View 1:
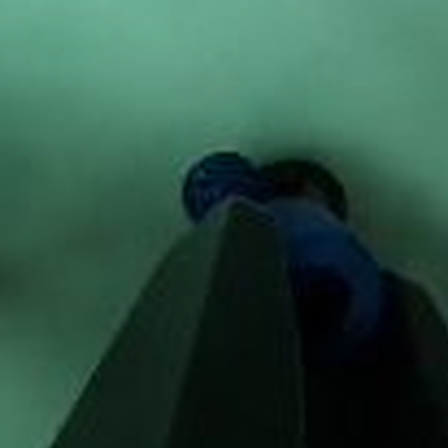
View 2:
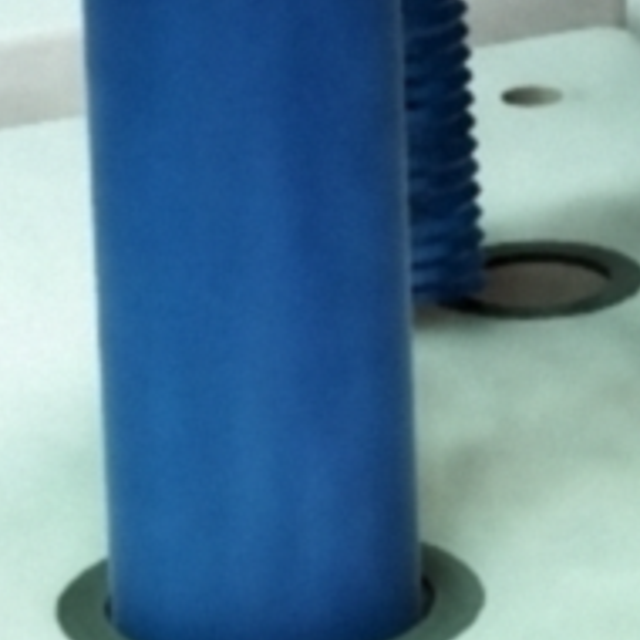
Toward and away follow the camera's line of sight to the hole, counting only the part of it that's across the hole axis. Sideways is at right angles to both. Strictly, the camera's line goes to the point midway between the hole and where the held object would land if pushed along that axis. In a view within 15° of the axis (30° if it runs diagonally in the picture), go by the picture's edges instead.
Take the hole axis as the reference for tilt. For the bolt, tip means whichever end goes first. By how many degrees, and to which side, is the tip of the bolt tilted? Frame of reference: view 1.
7° to the left

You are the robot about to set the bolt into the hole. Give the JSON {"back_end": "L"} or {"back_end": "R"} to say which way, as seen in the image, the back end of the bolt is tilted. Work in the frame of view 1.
{"back_end": "R"}

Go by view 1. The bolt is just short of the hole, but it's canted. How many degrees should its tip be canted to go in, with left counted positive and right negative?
-7°

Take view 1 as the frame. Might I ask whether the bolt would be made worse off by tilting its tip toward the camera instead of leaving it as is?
No

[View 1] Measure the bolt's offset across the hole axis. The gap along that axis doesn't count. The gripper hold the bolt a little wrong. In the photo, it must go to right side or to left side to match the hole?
Right side

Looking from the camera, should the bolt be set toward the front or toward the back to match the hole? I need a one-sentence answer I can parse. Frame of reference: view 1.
It should be set toward the back.
